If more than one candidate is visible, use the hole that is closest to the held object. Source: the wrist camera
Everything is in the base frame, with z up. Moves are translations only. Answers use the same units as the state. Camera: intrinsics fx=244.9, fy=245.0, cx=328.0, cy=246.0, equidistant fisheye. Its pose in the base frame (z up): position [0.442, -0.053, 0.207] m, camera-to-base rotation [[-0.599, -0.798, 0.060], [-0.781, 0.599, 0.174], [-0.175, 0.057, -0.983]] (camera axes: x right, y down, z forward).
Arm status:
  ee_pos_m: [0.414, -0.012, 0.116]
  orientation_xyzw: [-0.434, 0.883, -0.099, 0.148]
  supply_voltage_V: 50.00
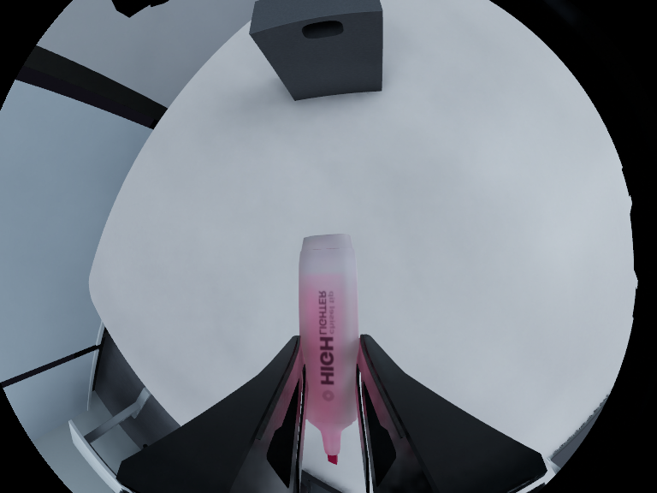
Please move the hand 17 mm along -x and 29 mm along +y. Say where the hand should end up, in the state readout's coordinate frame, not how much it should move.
[0.397, 0.017, 0.116]

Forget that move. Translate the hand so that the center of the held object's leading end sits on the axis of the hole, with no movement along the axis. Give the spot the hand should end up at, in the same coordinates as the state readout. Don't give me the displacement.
[0.414, -0.012, 0.100]
